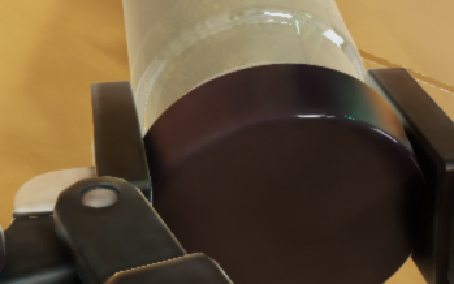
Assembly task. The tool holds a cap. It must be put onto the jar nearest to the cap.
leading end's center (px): (268, 172)
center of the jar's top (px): (264, 152)
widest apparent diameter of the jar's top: 233 px
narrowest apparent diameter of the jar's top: 168 px
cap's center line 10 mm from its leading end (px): (281, 219)
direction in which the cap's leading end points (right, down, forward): [-0.08, -0.52, 0.85]
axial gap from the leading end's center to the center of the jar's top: 7.3 mm
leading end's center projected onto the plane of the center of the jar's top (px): (260, 141)
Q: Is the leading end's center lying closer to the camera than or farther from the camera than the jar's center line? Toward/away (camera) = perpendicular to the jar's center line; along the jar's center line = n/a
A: closer
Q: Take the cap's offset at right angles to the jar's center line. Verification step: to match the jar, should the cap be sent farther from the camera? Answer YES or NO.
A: YES
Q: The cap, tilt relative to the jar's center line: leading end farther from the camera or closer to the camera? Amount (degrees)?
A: 0 deg
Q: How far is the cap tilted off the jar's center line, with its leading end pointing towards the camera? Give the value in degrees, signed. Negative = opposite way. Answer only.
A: 0
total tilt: 0 deg
